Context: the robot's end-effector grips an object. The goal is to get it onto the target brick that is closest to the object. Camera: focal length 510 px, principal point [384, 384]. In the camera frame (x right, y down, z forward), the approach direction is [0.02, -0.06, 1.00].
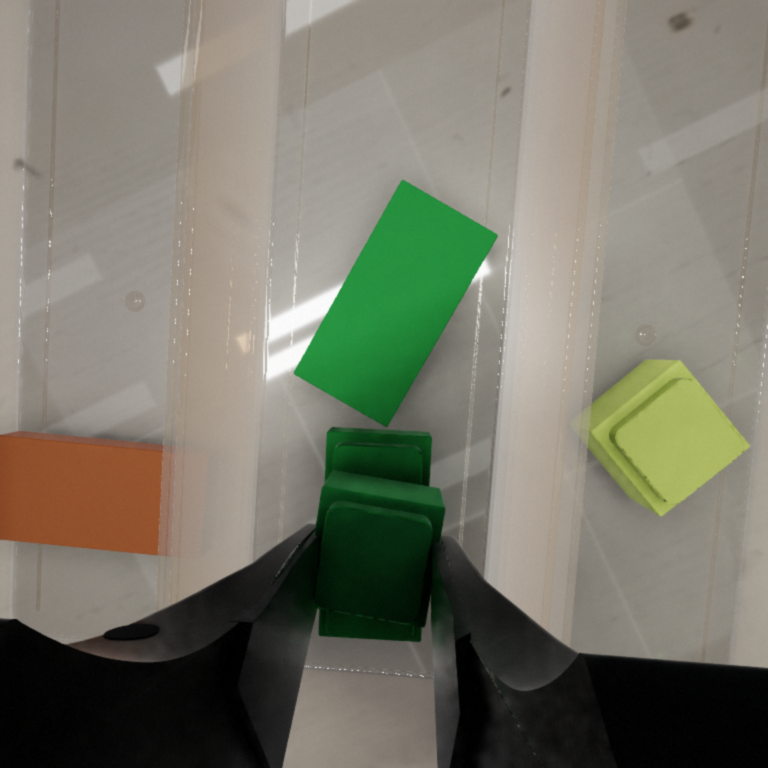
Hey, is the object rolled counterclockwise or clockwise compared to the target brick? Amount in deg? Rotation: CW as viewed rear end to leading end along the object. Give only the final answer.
clockwise, 7°
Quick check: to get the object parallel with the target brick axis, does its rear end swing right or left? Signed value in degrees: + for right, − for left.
1
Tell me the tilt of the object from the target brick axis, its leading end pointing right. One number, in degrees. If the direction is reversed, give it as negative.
1
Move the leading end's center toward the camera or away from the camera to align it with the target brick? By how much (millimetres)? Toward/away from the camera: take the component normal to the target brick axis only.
away, 4.2 mm
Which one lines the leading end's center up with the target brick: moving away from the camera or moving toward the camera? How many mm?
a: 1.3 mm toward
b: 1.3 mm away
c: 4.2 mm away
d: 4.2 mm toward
c
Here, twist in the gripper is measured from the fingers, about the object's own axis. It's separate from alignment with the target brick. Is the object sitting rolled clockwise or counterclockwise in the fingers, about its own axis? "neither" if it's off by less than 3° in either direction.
clockwise
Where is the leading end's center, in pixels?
[377, 531]
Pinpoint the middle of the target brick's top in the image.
[373, 544]
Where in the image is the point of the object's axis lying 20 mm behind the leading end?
[373, 559]
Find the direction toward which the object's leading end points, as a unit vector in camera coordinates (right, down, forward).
[0.04, -0.06, 1.00]
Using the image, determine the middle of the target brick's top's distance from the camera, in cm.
15.8 cm
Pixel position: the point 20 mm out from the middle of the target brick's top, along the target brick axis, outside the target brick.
[370, 573]
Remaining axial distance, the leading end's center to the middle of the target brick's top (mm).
1.3 mm
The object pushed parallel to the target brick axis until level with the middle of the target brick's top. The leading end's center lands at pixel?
[377, 530]
